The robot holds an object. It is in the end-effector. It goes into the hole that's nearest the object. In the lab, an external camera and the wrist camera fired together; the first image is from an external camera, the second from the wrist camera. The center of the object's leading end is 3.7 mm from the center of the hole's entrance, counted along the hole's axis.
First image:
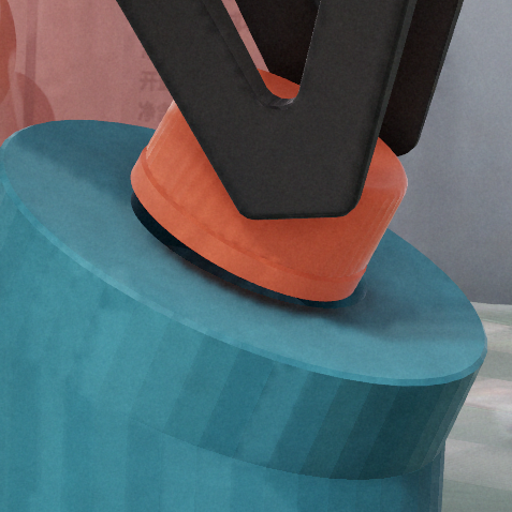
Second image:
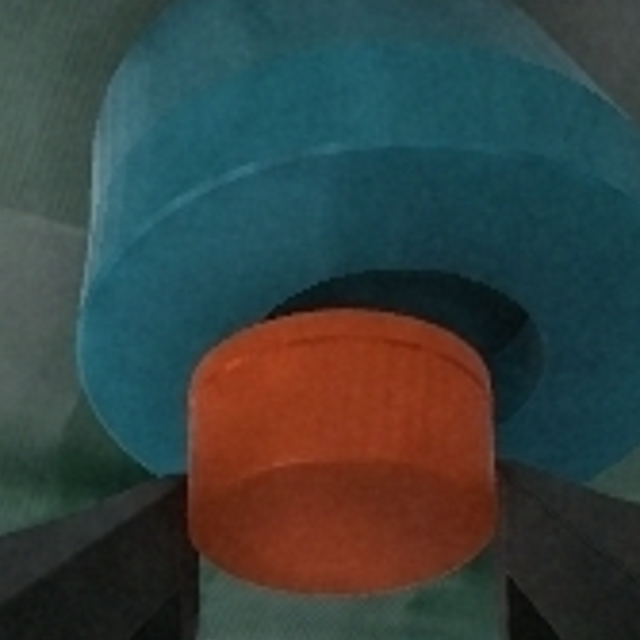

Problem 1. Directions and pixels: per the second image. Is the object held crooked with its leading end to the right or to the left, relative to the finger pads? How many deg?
0°
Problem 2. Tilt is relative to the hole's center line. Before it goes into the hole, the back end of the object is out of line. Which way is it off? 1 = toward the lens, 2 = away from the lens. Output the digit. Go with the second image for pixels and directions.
2
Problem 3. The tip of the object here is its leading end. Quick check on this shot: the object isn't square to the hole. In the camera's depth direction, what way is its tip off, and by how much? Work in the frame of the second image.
Toward the camera, 5°
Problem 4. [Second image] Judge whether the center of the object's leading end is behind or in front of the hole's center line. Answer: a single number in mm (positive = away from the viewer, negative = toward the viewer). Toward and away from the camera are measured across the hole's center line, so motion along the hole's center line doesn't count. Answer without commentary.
-1
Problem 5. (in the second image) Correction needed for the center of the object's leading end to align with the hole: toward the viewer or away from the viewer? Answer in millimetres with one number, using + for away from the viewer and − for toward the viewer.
1
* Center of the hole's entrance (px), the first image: [250, 243]
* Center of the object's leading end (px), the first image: [245, 228]
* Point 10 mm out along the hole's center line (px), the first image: [278, 178]
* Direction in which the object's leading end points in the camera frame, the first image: [-0.49, 0.82, 0.30]
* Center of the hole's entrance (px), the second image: [394, 368]
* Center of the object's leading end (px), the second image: [340, 395]
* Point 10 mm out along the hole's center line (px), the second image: [398, 444]
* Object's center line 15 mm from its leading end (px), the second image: [343, 522]
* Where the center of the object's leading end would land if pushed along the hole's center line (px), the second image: [340, 368]
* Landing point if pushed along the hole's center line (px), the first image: [234, 252]
